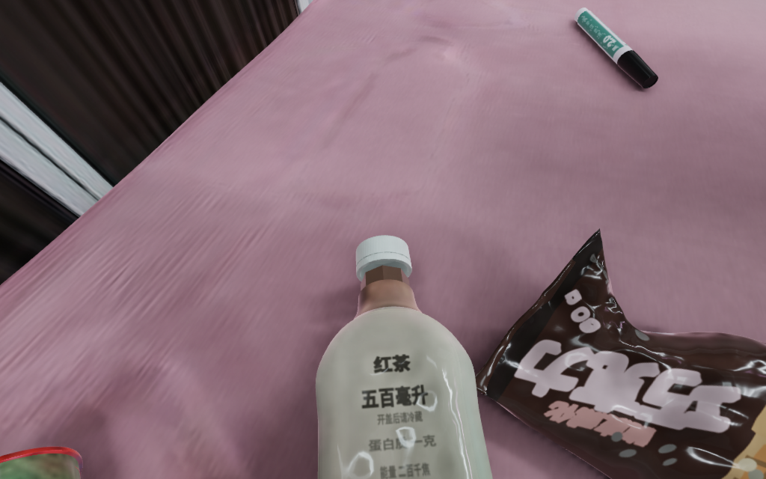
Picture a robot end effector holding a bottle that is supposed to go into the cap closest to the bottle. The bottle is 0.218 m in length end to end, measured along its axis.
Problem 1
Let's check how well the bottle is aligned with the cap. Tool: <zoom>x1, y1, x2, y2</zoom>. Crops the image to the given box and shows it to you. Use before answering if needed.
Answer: <zoom>260, 180, 510, 430</zoom>
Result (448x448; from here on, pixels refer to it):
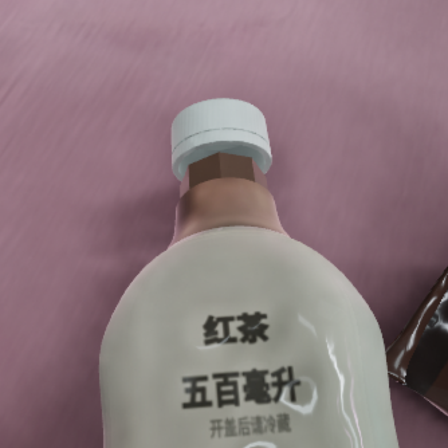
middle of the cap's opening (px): (222,166)
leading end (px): (222,181)
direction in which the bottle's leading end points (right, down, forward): [-0.07, -0.66, 0.75]
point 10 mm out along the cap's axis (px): (224,195)
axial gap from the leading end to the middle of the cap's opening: 7.1 mm
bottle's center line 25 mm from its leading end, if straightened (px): (230,263)
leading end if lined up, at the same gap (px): (224,187)
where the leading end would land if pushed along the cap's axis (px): (221,160)
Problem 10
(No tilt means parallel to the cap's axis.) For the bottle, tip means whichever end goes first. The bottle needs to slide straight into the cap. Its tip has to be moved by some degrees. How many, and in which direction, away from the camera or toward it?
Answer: 14 degrees, toward the camera.
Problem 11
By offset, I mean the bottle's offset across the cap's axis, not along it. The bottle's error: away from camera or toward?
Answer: Toward the camera.
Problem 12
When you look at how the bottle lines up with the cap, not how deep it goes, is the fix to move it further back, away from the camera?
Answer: Yes
